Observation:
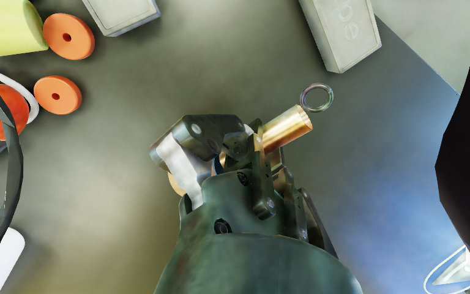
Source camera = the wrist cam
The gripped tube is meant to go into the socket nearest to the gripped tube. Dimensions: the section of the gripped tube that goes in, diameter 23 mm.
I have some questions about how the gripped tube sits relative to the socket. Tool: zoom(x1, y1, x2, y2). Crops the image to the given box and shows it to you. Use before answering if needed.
zoom(190, 80, 330, 220)
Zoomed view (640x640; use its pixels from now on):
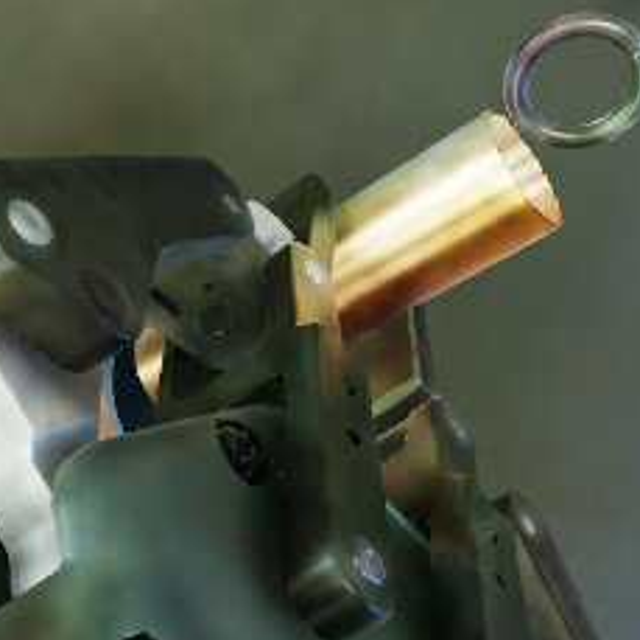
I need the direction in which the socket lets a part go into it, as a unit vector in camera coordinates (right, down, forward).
[-0.86, 0.16, 0.48]
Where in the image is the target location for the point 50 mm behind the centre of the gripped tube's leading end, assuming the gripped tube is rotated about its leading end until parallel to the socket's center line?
(400, 340)
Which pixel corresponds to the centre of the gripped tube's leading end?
(174, 374)
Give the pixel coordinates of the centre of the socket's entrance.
(151, 390)
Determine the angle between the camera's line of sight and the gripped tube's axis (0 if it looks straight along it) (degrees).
55 degrees
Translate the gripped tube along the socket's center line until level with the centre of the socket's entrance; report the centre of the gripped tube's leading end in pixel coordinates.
(158, 376)
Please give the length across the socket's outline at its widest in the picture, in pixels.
135 px
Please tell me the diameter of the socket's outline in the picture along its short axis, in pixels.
73 px
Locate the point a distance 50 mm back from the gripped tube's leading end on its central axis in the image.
(365, 261)
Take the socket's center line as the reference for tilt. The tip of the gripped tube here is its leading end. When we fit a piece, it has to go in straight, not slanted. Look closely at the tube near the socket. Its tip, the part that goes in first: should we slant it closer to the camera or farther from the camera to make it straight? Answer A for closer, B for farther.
A
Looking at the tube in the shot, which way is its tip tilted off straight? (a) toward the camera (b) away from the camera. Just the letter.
b
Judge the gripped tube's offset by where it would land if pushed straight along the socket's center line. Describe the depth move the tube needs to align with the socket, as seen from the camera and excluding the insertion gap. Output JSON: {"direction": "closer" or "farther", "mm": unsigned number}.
{"direction": "closer", "mm": 3}
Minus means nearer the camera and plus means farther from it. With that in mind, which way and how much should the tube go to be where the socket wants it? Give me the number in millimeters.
-3 mm
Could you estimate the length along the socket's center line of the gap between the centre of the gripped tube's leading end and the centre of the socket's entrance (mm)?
4 mm
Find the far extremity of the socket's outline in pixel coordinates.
(185, 385)
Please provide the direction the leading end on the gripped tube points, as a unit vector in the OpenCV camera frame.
[-0.73, 0.45, 0.52]
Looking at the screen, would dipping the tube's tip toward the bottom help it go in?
No
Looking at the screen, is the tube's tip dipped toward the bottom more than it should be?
Yes
